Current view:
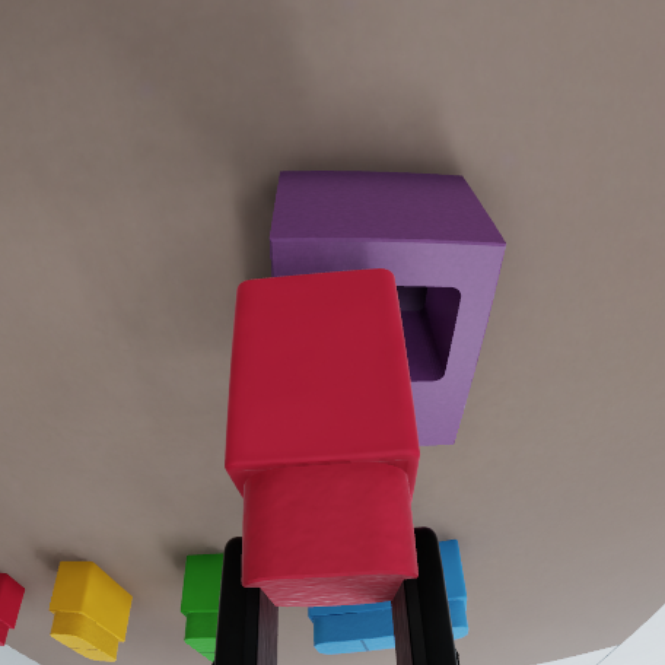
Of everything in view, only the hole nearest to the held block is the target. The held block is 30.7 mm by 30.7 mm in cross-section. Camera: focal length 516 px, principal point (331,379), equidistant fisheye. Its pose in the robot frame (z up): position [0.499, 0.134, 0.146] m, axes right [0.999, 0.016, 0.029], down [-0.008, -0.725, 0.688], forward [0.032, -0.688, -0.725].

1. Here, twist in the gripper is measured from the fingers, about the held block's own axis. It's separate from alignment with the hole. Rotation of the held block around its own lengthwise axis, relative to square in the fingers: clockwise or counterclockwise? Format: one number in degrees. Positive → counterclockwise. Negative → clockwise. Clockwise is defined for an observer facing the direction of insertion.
3
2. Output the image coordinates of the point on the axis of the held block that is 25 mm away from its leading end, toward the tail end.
(325,428)
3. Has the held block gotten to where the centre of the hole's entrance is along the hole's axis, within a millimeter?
no
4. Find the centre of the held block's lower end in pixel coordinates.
(320,324)
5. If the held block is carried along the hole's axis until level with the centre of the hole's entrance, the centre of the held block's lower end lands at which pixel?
(320,284)
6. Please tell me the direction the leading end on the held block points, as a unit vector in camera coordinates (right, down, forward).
[-0.04, -0.82, 0.57]
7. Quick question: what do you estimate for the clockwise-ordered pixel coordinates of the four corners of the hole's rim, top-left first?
(333,285), (463,287), (443,381), (331,382)
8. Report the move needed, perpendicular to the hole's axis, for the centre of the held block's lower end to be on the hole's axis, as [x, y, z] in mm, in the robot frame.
[18.8, -15.9, 0.0]
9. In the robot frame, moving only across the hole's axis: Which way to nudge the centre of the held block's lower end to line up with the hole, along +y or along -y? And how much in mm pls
15.9 mm -y
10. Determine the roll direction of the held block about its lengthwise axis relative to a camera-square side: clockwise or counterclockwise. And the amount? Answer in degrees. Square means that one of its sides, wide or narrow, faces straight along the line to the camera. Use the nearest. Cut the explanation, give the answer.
4 degrees counterclockwise
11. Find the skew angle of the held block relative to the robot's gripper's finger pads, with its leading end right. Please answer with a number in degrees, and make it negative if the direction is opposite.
0
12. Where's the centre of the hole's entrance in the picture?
(393,337)
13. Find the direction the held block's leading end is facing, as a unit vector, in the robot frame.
[-0.02, 0.20, -0.98]
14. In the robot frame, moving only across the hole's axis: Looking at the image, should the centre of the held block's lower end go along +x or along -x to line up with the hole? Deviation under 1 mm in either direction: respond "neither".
+x
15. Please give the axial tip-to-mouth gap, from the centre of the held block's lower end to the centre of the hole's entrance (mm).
15.4
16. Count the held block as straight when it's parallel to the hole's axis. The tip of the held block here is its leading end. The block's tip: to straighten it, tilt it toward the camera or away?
Away, by 12°.
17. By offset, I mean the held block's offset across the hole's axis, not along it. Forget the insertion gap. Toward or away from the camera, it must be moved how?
Away from the camera
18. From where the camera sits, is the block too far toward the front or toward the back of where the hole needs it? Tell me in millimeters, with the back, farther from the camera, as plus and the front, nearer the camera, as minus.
-18.4 mm
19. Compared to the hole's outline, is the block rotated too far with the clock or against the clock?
against
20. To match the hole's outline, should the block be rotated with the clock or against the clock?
with
